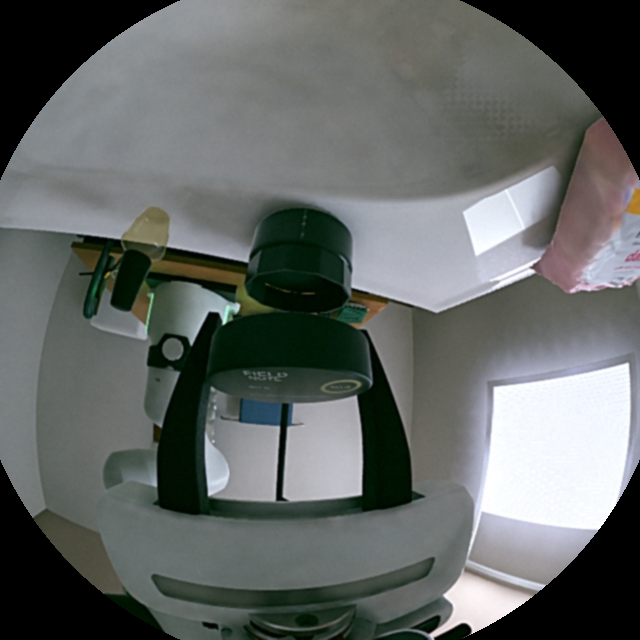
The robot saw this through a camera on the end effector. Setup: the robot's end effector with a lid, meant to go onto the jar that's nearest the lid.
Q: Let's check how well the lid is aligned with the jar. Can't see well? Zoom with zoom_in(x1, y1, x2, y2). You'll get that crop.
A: zoom_in(110, 140, 480, 510)
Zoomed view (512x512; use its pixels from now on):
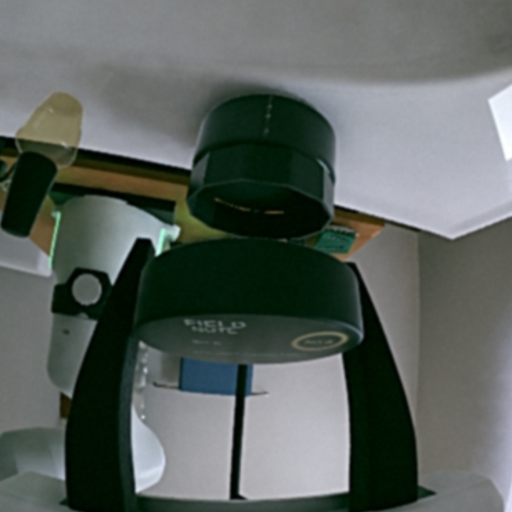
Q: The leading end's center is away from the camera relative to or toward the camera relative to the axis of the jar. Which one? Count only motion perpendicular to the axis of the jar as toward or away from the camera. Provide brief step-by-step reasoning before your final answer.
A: Leading end at (248, 291), jar at (258, 216)
Gap along the axis ≈ 38.0 mm
Pushed straight on, it lands at (260, 190)
Its miss has a component of 25.5 px toward the camera
Scale that way ≈ 1.01 px/mm
Offset = 25.5 / 1.01 = 25.2 mm
Answer: toward
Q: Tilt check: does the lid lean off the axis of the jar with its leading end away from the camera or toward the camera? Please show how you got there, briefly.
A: If it were straight, the lid would be seen about 80° from end-on
It's seen about 68° from end-on
Its rear end leans 80 - 68 = 12° toward the camera, so its leading end points away from the camera
Answer: away
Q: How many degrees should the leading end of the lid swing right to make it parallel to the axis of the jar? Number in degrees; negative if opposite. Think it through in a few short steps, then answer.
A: Leading end at (248, 291)
10 mm back along its center line: (248, 319)
If it were straight, that would be at (246, 320)
The difference has a component of 2.1 px right
At about 3.01 px/mm, that's 2.1 / 3.01 = 0.7 mm
Its rear end leans asin(0.7 / 10) = 4° that way, so its leading end points left
Answer: 4
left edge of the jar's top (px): (186, 208)
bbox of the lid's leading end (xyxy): [142, 235, 357, 321]
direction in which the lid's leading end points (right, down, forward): [-0.03, -0.88, 0.48]
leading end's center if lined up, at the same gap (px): (249, 301)
